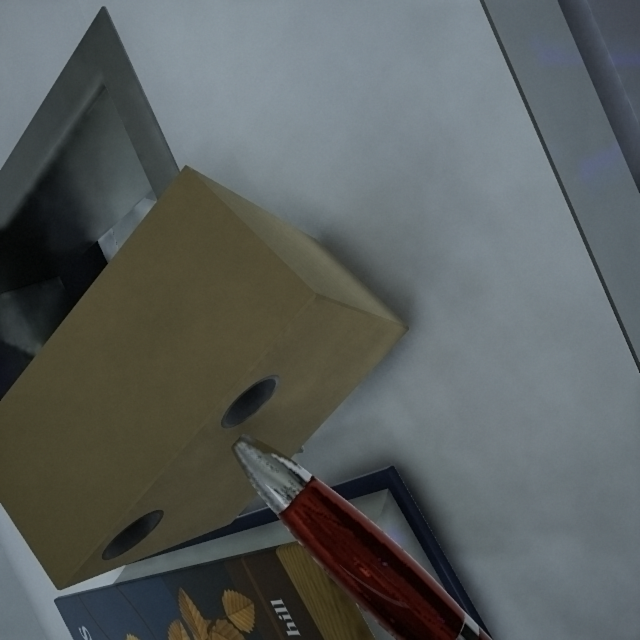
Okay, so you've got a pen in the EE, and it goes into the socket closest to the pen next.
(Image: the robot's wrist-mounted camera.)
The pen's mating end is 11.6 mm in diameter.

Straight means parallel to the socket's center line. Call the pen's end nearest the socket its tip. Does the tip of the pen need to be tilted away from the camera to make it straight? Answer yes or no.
yes
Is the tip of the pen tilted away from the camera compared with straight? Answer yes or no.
no
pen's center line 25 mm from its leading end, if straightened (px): (323, 542)
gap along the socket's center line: 3.7 mm
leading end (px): (236, 440)
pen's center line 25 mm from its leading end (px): (332, 531)
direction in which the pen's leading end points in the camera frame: [-0.73, -0.68, 0.05]
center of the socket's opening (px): (251, 401)
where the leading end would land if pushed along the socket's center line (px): (224, 426)
